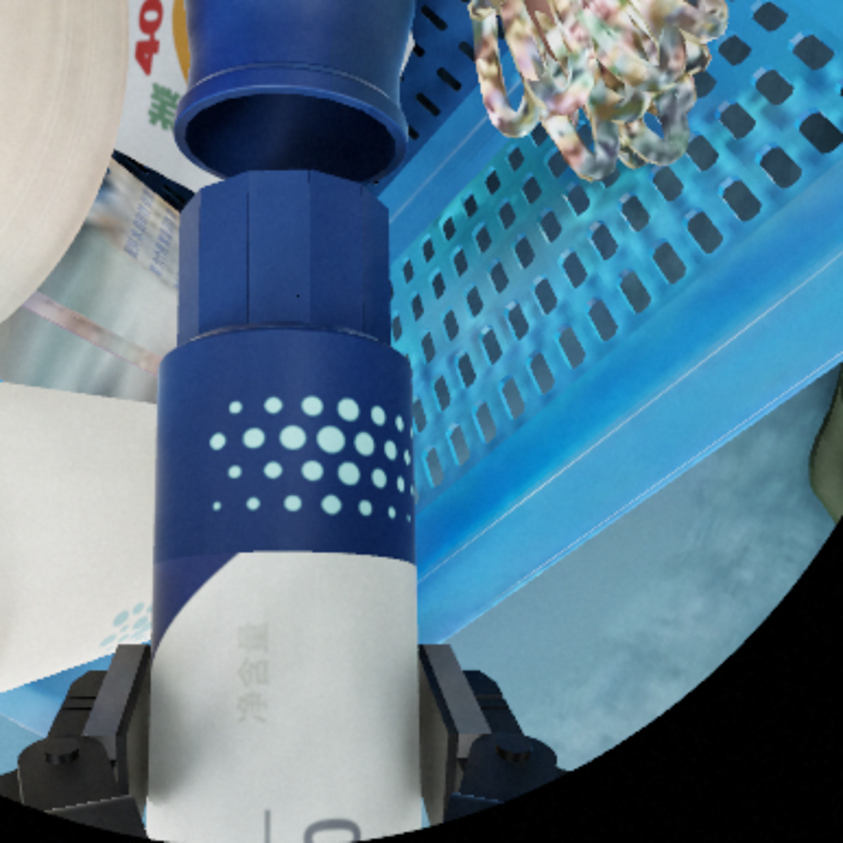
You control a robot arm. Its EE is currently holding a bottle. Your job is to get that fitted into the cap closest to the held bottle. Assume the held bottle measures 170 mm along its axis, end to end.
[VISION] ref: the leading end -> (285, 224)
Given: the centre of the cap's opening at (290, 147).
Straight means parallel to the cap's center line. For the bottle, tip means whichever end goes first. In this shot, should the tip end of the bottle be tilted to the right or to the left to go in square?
It should be tilted to the right.
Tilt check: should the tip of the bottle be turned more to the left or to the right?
right
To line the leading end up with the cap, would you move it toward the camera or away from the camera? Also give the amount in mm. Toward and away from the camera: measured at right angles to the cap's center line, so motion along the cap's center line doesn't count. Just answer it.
Away, 4.5 mm
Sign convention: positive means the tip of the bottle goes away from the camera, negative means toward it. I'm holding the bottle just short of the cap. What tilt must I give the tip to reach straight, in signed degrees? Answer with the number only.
-7
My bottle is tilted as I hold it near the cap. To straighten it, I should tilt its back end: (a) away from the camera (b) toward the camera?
a
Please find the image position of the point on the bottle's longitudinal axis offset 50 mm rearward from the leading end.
(284, 469)
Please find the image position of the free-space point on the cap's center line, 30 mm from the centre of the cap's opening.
(281, 291)
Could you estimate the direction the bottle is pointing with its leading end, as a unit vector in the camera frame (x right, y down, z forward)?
[0.00, -0.99, 0.16]
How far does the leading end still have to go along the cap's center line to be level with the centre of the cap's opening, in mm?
17.7 mm
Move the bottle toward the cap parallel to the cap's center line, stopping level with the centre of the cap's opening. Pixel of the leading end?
(290, 136)
